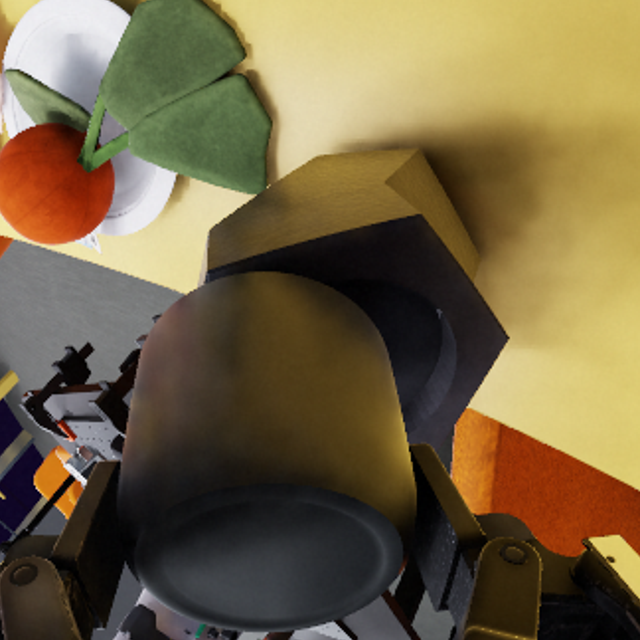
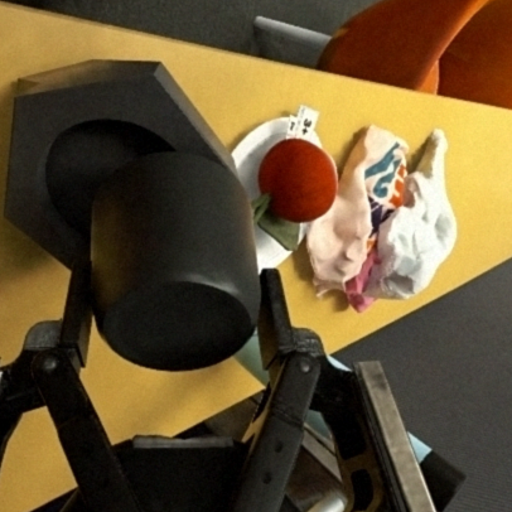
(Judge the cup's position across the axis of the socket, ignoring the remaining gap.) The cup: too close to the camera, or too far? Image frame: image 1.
Too close
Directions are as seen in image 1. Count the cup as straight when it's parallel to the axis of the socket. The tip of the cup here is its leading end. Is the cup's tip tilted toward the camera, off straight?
No.
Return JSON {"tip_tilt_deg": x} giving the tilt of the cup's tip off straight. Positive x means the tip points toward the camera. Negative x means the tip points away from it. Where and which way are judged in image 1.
{"tip_tilt_deg": -7}
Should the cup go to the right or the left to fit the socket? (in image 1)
It should go to the right.
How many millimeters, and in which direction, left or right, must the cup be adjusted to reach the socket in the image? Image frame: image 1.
27 mm, right
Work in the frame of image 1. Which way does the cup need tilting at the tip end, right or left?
Left
